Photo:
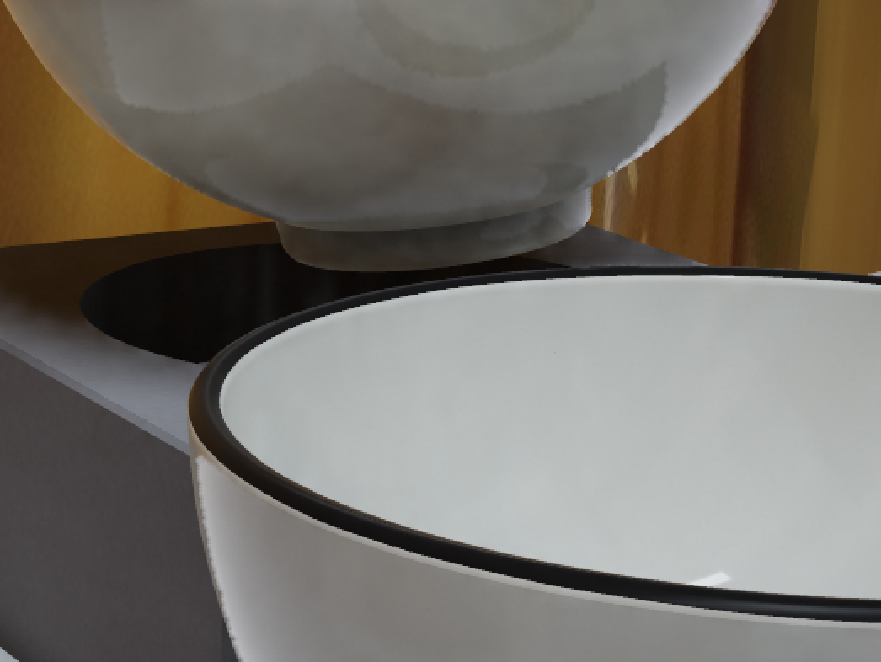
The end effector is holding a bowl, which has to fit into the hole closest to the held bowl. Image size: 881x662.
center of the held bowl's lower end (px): [437, 234]
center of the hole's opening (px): [372, 305]
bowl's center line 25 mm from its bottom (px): [417, 47]
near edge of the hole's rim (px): [366, 383]
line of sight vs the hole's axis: 76.1°
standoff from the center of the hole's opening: 11.5 mm
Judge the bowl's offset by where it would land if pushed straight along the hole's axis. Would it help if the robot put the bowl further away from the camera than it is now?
Yes
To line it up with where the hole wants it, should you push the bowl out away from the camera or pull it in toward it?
Push out
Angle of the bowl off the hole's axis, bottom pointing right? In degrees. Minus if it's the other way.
8.2
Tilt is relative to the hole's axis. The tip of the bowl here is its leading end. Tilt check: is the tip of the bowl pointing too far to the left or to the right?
right
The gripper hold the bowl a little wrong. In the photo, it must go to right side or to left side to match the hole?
Left side
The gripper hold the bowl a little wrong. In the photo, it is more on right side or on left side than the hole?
Right side
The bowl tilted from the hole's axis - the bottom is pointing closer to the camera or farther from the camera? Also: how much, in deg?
farther, 0.2°
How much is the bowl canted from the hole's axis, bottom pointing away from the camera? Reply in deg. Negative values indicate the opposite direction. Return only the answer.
0.2
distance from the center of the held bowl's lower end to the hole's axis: 10.2 mm
